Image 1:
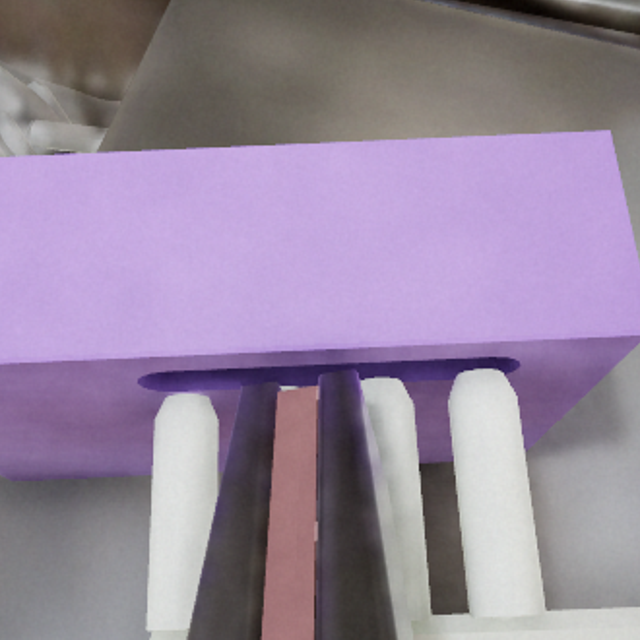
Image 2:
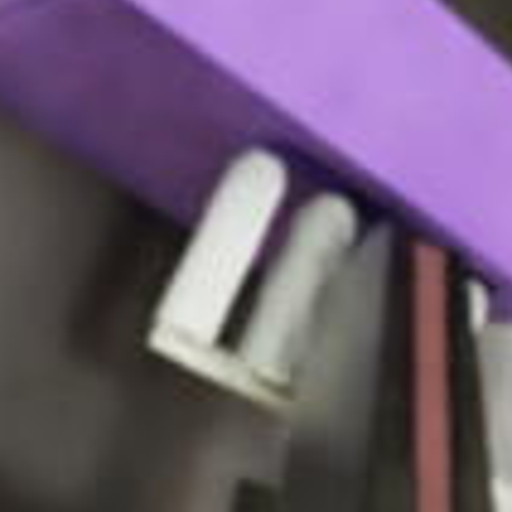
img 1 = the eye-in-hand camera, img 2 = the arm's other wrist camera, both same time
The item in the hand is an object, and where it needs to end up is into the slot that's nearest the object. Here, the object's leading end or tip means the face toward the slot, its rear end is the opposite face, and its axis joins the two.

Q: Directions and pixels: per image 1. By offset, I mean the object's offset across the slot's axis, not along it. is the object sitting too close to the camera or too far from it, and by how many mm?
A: too far from the camera, 3.7 mm

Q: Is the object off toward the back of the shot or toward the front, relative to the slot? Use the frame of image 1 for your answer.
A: Toward the back
